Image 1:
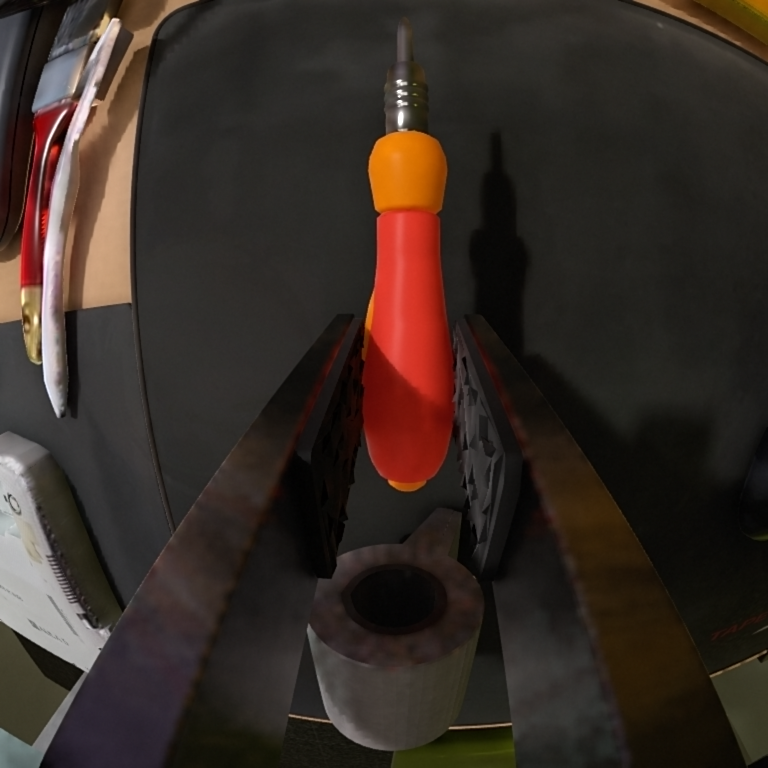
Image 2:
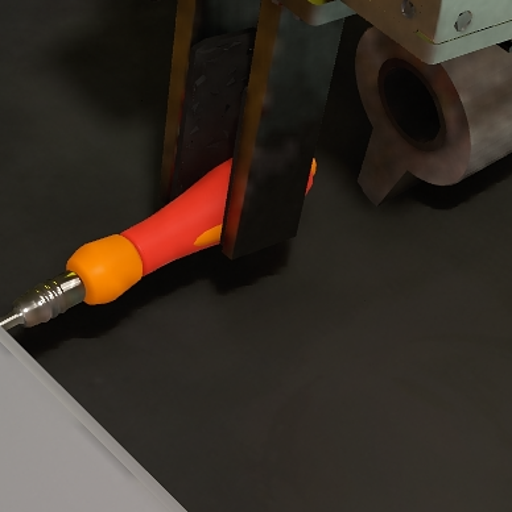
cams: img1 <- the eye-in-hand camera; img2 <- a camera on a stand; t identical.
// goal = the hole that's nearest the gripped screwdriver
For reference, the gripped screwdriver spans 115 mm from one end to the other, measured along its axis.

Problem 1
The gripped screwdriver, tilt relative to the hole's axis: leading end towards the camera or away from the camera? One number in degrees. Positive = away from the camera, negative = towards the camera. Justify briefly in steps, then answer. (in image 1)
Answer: If it were straight, the gripped screwdriver would be seen about 60° from end-on
It's seen about 61° from end-on
Its tail end leans 61 - 60 = 1° away from the camera, so its leading end points towards the camera
Answer: -1
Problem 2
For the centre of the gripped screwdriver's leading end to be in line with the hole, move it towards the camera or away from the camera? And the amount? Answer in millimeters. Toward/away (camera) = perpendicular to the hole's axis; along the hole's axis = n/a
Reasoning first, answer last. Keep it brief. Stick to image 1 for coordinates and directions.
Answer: Image 1: leading end at (407, 487), hole at (393, 596)
Image 2: leading end at (310, 158), hole at (411, 105)
Let g be the gap along the axis, d the offset away from image 1's camera, and s the offset to the right in image 1
s ≈ 3.1 mm
In image 1 it looks 26.4 mm out along the axis: 0.7 g + 0.71 d - 0.01 s = 26.4
In image 2 it looks -0.3 mm across the axis (down is positive): 0.68 d - 0.73 s = -0.3
Solving: g = 34.8 mm, d = 2.9 mm
Answer: towards, 2.9 mm
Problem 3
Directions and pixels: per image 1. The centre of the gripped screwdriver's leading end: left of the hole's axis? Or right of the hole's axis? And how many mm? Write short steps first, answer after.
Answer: Leading end at (407, 487), hole at (393, 596)
Gap along the axis ≈ 34.8 mm
Pushed straight in, it lands at (404, 589)
Its miss has a component of 11.1 px right
Scale that way ≈ 3.54 px/mm
Offset = 11.1 / 3.54 = 3.1 mm
Answer: right, 3.1 mm
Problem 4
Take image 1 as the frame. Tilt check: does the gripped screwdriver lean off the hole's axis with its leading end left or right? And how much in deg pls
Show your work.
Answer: Leading end at (407, 487)
50 mm back along its center line: (408, 273)
If it were straight, that would be at (408, 273)
The difference has a component of 0.7 px right
At about 4.74 px/mm, that's 0.7 / 4.74 = 0.1 mm
Its tail end leans asin(0.1 / 50) = 0° that way
Answer: 0°
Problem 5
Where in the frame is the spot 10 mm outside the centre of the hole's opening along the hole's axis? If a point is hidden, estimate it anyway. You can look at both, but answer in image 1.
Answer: (393, 570)
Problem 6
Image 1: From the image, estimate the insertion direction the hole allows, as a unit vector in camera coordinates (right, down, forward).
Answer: [0.01, 0.97, 0.26]
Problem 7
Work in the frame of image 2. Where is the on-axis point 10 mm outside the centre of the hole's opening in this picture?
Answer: (385, 119)
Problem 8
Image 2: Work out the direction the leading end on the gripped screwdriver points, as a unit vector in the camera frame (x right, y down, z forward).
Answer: [0.76, -0.44, 0.48]
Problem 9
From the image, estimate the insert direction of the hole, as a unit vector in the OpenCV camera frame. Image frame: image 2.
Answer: [0.76, -0.43, 0.49]
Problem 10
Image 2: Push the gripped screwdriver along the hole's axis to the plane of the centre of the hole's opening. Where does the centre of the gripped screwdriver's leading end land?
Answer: (404, 108)
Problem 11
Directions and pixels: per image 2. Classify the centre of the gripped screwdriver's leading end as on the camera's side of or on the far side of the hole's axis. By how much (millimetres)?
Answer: far side, 4.2 mm
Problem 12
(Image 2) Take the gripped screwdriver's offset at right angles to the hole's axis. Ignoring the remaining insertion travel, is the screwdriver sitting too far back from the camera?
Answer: Yes.
